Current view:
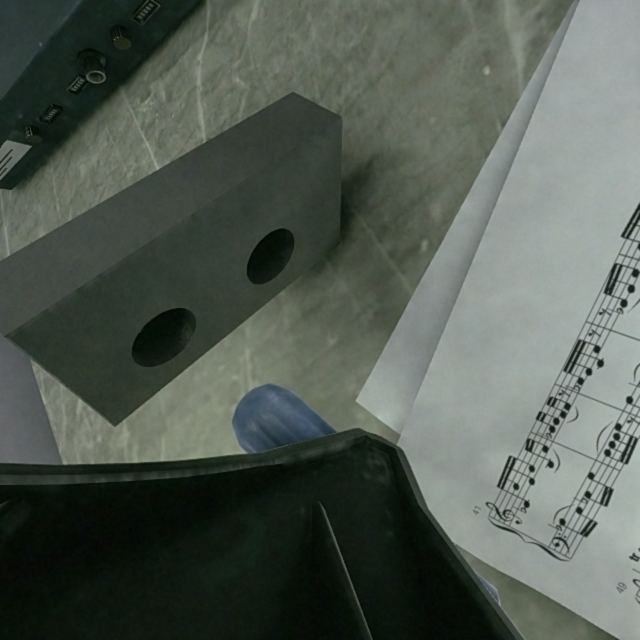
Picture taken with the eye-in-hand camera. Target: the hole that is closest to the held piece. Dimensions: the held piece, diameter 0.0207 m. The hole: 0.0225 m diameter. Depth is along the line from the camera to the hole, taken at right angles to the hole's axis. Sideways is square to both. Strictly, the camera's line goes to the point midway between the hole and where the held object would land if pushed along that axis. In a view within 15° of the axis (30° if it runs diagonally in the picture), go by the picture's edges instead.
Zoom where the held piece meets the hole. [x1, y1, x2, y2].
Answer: [40, 220, 280, 460]
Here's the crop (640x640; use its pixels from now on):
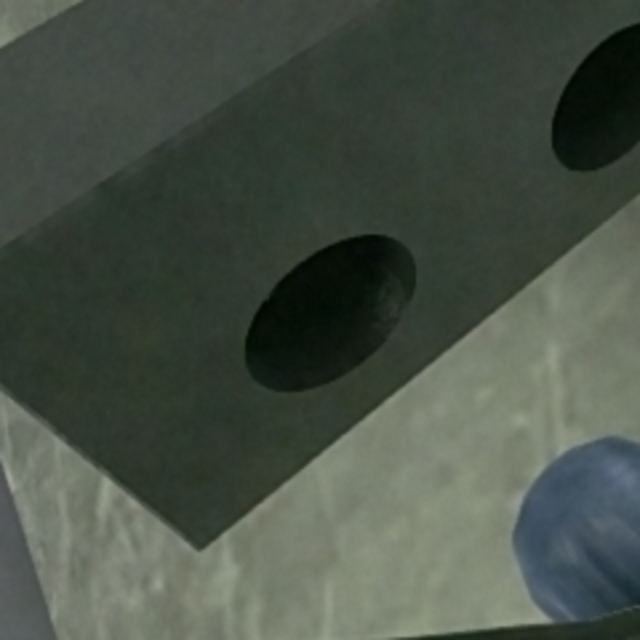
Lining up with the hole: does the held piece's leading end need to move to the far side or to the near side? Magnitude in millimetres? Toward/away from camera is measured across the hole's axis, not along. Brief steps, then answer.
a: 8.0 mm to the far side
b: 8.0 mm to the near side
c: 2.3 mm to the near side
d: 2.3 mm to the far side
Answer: Leading end at (557, 482), hole at (335, 315)
Gap along the axis ≈ 34.0 mm
Pushed straight in, it lands at (369, 300)
Its miss has a component of 11.8 px to the far side
Scale that way ≈ 5.07 px/mm
Offset = 11.8 / 5.07 = 2.3 mm
Answer: c
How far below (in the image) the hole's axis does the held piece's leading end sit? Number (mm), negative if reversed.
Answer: -3.9
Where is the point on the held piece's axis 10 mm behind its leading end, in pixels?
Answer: (621, 543)
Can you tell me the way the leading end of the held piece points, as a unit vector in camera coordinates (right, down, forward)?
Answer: [-0.73, -0.57, 0.38]
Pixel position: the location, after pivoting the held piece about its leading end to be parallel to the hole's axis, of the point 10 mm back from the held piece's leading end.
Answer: (620, 543)
